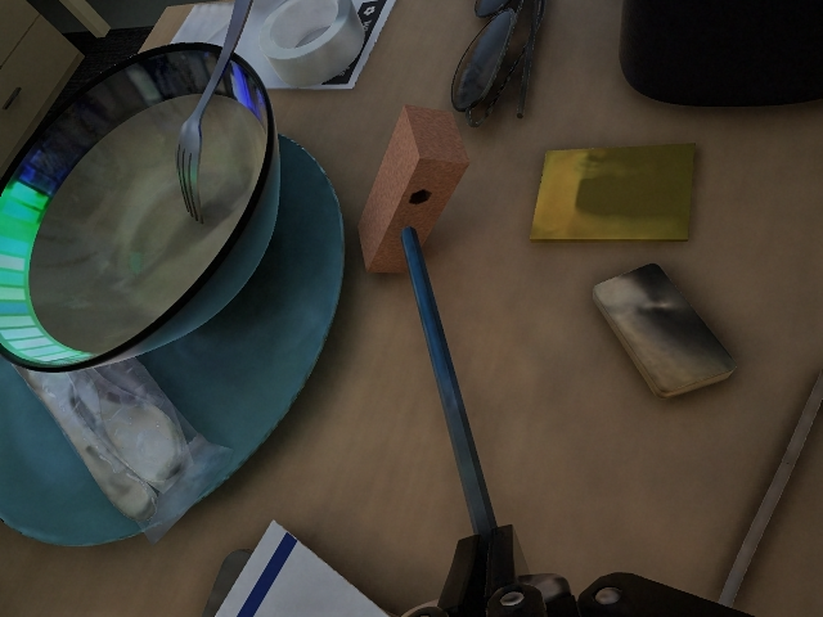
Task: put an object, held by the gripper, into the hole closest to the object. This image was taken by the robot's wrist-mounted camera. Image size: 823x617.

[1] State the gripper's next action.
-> Swing the object's back end 5° further from the camera, pivoting on its leading end. Shift the object 9.1 mm to the right and 9.0 mm nearer to the camera. Then guide it straight in.

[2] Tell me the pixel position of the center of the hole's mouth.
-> x=419, y=197

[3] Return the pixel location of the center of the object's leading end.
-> x=407, y=231

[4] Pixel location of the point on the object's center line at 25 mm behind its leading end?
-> x=418, y=275

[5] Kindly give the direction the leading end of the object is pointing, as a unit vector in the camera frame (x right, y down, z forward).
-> [-0.19, -0.82, 0.55]

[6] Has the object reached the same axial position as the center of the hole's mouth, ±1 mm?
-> no

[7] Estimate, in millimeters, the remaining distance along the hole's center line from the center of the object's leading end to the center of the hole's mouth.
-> 9.1 mm

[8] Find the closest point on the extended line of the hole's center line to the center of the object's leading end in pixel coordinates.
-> x=424, y=213

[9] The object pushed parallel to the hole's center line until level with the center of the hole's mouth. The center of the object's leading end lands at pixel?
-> x=403, y=215
